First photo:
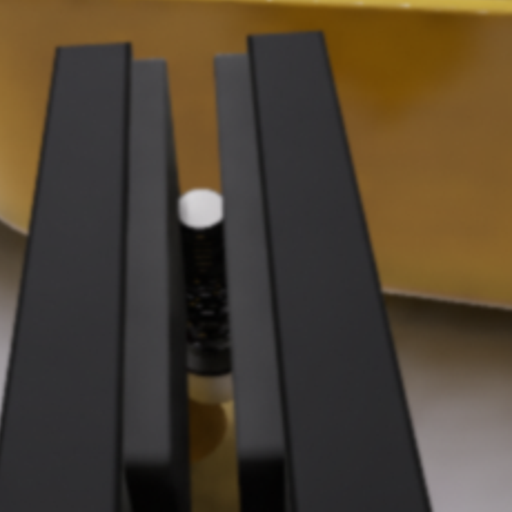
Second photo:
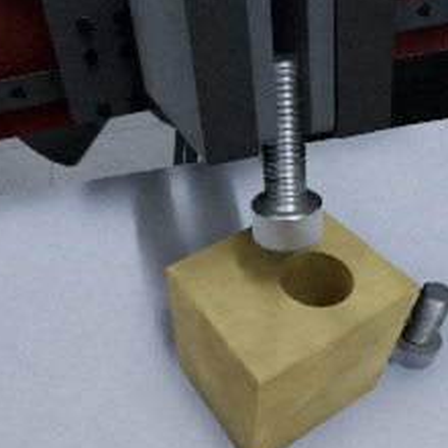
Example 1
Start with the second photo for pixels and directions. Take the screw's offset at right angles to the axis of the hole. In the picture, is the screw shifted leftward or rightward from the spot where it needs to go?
It's shifted leftward.
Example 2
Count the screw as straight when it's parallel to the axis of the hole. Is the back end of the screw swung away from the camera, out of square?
Yes
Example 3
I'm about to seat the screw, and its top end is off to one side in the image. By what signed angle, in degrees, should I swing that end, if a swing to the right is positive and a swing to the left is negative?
8°
